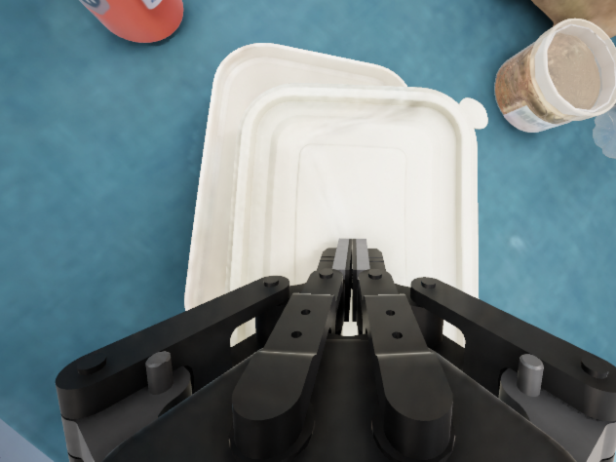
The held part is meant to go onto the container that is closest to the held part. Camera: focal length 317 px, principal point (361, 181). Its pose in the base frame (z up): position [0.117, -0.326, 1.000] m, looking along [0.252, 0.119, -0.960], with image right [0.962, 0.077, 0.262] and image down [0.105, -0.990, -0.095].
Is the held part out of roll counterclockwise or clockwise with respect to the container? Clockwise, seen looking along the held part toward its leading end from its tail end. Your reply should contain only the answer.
counterclockwise
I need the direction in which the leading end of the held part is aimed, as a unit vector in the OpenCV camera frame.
[-0.02, 0.10, 1.00]
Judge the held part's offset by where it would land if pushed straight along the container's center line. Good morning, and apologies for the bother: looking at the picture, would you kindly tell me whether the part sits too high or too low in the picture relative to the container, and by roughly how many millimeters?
Too low, by 33.3 mm
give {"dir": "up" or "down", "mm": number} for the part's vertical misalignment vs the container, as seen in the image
{"dir": "down", "mm": 33.3}
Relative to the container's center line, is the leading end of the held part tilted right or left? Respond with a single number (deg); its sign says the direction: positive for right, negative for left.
14
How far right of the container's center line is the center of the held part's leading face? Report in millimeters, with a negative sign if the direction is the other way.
19.8
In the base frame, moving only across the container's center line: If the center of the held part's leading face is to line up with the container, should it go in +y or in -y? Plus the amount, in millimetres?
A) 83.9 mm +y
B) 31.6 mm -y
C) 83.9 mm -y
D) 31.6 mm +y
D
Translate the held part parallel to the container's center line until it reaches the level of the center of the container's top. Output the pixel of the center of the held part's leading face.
(344, 248)
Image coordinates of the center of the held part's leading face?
(357, 254)
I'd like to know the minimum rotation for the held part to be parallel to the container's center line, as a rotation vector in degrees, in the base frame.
[-1, 14, 0]
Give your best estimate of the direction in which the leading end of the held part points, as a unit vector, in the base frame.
[0.24, 0.02, -0.97]
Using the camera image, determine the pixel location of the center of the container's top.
(314, 195)
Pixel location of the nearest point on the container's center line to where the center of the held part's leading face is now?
(321, 192)
